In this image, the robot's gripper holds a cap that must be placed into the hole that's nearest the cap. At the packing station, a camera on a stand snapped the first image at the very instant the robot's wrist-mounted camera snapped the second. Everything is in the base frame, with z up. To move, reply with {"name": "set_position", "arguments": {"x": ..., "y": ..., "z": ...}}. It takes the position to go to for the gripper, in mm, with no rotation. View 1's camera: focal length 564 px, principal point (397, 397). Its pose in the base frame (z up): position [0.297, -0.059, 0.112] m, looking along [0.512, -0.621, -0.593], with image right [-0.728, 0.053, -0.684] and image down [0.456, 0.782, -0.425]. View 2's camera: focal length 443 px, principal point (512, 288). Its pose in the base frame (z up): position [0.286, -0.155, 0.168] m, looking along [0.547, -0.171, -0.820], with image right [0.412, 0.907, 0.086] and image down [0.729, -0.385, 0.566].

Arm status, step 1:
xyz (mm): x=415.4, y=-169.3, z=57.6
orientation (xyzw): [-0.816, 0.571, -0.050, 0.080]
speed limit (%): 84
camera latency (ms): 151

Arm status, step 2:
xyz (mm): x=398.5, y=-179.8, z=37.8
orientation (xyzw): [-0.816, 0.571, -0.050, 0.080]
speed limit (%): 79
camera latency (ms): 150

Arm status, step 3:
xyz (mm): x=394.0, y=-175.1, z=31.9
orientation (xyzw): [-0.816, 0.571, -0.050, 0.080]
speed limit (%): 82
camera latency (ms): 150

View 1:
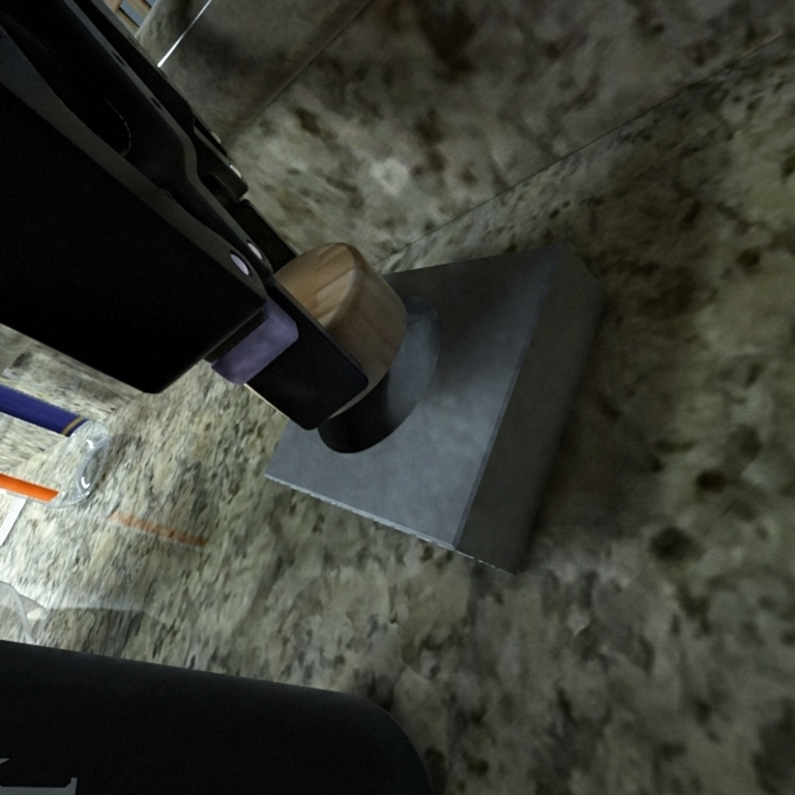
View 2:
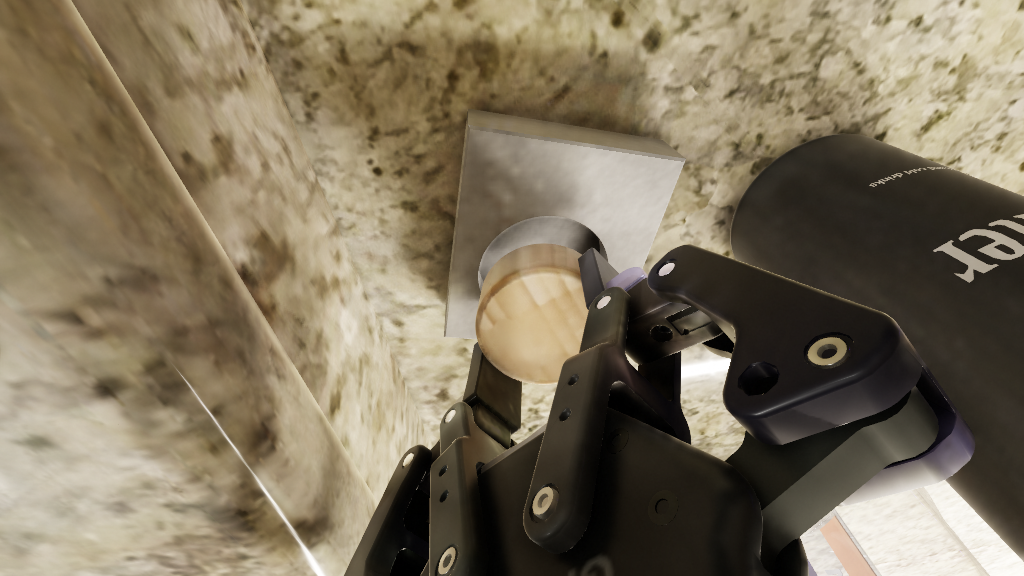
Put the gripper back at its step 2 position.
{"name": "set_position", "arguments": {"x": 398.5, "y": -179.8, "z": 37.8}}

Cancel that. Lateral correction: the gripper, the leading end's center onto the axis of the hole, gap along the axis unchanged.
{"name": "set_position", "arguments": {"x": 390.0, "y": -171.5, "z": 31.9}}
